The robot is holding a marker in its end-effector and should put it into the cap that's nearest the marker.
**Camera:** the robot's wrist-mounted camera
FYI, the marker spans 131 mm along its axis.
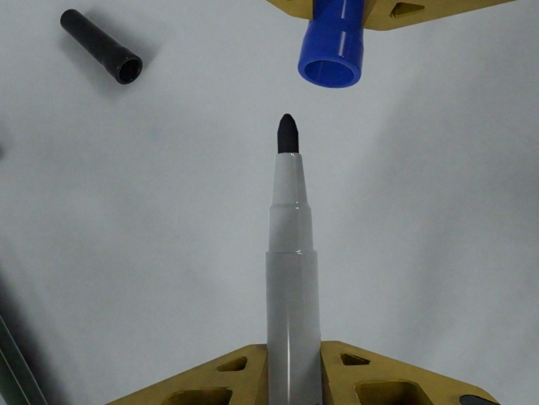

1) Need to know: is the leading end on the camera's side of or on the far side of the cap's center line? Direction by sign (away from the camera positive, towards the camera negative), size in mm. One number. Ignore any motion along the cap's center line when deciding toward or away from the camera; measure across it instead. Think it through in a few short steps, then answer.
Leading end at [287, 113], cap at [328, 74]
Gap along the axis ≈ 10.4 mm
Pushed straight in, it lands at [294, 67]
Its miss has a component of 0.5 px towards the camera
Scale that way ≈ 2.27 px/mm
Offset = 0.5 / 2.27 = 0.2 mm
Final answer: -0.2
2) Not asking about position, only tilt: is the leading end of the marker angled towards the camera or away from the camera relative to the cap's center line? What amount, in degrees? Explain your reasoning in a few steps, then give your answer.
If it were straight, the marker would be seen about 69° from end-on
It's seen about 76° from end-on
Its tail end leans 76 - 69 = 7° away from the camera, so its leading end points towards the camera
Final answer: 7° towards
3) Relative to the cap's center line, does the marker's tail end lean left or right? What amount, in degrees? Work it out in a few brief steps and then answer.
Leading end at [287, 113]
50 mm back along its center line: [294, 347]
If it were straight, that would be at [248, 353]
The difference has a component of 44.1 px right
At about 4.81 px/mm, that's 44.1 / 4.81 = 9.2 mm
Its tail end leans asin(9.2 / 50) = 11° that way, so its leading end points left
Final answer: 11° right
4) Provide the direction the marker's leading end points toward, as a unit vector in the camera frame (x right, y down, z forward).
[-0.03, -1.00, -0.04]
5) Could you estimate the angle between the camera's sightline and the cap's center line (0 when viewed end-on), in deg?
63
